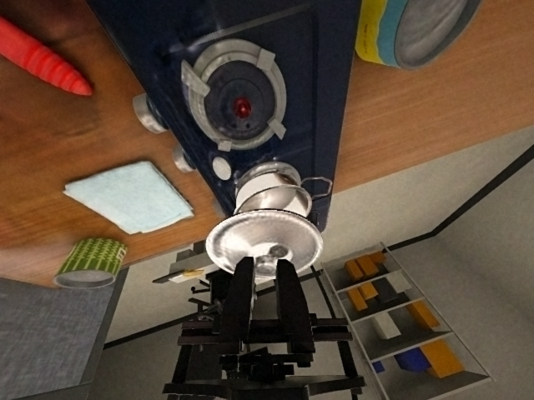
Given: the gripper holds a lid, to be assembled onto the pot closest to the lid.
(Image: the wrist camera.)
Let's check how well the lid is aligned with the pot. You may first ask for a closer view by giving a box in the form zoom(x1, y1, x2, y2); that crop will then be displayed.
zoom(100, 70, 390, 360)
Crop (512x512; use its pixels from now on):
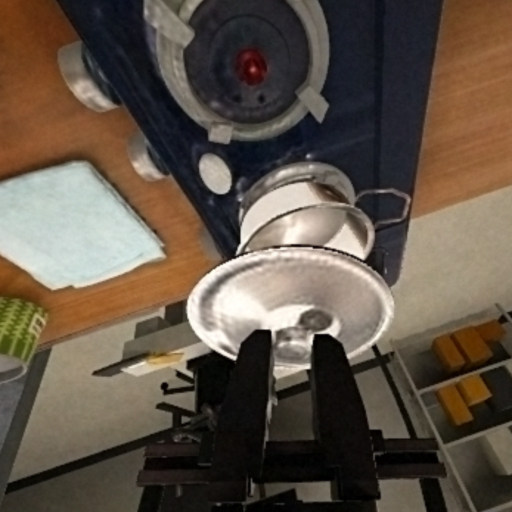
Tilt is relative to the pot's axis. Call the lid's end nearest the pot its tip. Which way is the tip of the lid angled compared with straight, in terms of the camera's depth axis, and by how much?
Away from the camera, 10.5°
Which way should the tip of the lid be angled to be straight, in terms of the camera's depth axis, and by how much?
Toward the camera, 10.5°
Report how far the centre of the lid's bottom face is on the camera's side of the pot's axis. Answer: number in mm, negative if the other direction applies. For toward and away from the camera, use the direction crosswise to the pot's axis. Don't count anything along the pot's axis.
+22.1
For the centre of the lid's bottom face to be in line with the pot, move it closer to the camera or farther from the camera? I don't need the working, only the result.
Farther
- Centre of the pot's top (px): (306, 259)
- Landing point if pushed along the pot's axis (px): (273, 246)
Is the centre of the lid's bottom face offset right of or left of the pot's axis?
Left
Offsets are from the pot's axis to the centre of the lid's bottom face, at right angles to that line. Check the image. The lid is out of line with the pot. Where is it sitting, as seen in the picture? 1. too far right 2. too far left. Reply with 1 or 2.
2
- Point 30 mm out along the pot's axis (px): (321, 299)
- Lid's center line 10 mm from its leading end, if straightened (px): (297, 338)
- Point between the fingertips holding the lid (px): (291, 338)
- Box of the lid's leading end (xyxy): [187, 243, 393, 366]
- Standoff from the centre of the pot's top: 45.7 mm
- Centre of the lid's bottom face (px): (292, 318)
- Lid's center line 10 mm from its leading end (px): (292, 338)
